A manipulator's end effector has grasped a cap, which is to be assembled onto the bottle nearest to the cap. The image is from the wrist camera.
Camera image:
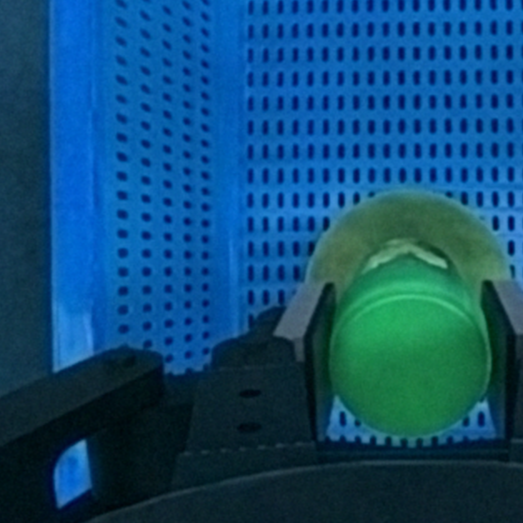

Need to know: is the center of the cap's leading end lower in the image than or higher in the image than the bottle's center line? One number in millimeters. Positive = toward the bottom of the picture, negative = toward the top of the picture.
7.2
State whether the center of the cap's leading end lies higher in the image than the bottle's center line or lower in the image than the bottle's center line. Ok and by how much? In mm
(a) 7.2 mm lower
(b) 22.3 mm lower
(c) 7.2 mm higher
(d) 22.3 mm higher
a
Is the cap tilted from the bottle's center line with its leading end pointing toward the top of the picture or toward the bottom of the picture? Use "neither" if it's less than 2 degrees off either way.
up
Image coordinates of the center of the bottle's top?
(406, 295)
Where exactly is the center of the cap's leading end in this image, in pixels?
(408, 333)
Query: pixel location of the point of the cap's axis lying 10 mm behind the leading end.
(409, 350)
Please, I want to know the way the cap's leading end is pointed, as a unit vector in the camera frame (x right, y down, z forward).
[0.00, -0.27, 0.96]
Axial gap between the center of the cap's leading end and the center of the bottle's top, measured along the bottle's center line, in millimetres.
Unclear when looking along the axis: probably 31 to 52 mm. A look from the side would help.
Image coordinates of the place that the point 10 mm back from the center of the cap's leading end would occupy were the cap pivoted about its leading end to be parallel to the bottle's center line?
(407, 336)
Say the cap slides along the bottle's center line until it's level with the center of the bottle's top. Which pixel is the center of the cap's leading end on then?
(410, 325)
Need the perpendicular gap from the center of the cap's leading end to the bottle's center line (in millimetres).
7.3
